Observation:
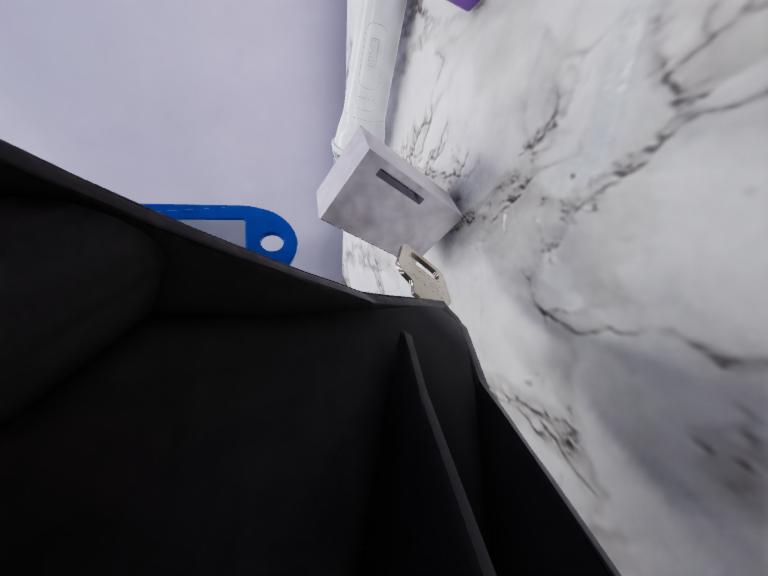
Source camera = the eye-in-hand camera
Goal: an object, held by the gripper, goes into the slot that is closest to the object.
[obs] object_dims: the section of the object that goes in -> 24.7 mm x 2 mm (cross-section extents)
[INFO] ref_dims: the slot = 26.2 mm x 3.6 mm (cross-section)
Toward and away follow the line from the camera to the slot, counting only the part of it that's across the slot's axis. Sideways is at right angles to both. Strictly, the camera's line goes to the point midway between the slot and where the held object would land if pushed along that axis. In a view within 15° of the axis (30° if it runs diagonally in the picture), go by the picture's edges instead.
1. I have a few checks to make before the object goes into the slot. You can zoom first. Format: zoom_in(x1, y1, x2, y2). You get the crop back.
zoom_in(280, 100, 520, 340)
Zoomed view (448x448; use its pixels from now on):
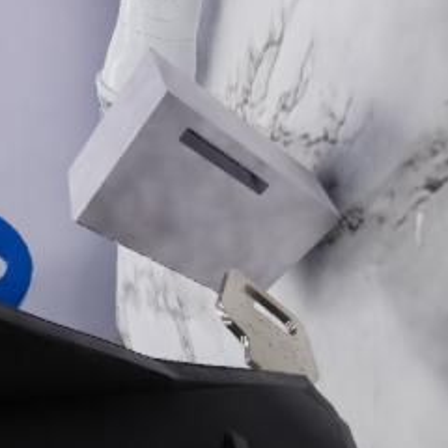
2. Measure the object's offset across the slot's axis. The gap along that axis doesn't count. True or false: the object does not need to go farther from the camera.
True
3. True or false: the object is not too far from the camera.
False
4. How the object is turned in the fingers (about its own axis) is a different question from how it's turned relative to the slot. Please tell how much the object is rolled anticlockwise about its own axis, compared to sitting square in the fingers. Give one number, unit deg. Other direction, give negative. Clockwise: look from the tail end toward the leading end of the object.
-1
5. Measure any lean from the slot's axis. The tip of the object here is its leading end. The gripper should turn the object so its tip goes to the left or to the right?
So the tip goes to the left.
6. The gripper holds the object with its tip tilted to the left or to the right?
The tip is tilted to the right.
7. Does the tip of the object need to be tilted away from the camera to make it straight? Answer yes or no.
no
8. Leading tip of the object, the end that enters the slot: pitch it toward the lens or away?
Toward the lens
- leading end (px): (266, 296)
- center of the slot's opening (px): (226, 163)
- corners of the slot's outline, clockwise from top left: (187, 126), (270, 184), (260, 195), (177, 140)
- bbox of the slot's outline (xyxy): [177, 126, 270, 195]
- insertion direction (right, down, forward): [-0.20, -0.73, 0.65]
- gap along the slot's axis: 33.4 mm
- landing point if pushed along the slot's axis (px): (227, 207)
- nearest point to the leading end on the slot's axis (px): (267, 251)
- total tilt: 18°
